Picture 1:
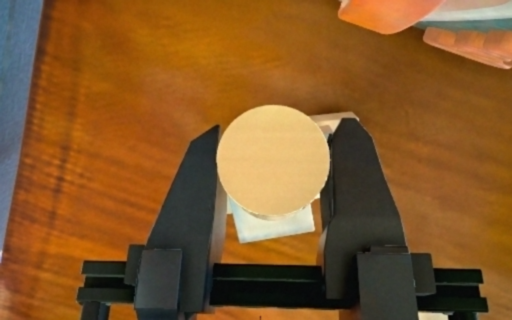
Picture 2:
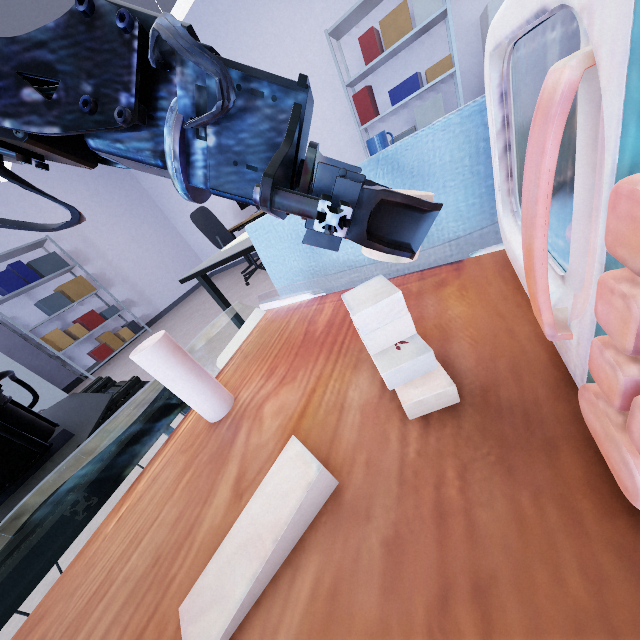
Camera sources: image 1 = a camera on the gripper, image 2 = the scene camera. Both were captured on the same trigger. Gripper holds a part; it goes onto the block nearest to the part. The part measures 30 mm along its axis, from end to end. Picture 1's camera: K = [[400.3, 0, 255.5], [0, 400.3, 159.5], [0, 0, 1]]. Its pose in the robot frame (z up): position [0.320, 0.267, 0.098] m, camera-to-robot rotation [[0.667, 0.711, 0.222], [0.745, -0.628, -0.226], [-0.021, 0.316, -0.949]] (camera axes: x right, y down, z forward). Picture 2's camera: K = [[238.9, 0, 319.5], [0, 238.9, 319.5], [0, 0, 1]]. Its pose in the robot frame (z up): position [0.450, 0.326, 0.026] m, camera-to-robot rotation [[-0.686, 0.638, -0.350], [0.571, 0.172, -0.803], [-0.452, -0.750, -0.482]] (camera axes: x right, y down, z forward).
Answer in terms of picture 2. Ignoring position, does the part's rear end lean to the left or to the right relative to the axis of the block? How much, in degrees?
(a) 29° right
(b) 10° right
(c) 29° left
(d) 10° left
a

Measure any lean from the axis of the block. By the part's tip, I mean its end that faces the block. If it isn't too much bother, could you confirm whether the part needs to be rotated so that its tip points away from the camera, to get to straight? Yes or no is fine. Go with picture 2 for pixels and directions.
Yes

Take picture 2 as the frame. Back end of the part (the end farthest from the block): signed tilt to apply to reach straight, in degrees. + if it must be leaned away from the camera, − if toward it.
-2°

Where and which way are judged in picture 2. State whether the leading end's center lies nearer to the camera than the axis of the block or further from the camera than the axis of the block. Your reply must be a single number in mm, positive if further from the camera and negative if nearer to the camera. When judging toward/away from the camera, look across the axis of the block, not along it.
-0.3
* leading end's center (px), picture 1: (272, 176)
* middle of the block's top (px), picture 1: (270, 204)
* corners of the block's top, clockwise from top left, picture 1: (223, 176), (303, 162), (315, 231), (239, 244)
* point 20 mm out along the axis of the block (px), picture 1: (271, 229)
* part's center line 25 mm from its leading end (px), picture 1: (272, 162)
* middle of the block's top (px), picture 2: (367, 293)
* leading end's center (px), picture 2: (388, 253)
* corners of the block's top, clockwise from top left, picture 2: (340, 295), (380, 273), (401, 290), (352, 316)
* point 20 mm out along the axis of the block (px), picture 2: (354, 264)
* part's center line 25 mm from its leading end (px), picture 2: (399, 202)
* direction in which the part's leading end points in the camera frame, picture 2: [-0.04, 0.84, 0.54]
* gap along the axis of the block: 17.6 mm
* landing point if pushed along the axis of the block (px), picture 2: (398, 280)
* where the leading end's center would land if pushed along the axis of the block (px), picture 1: (272, 159)
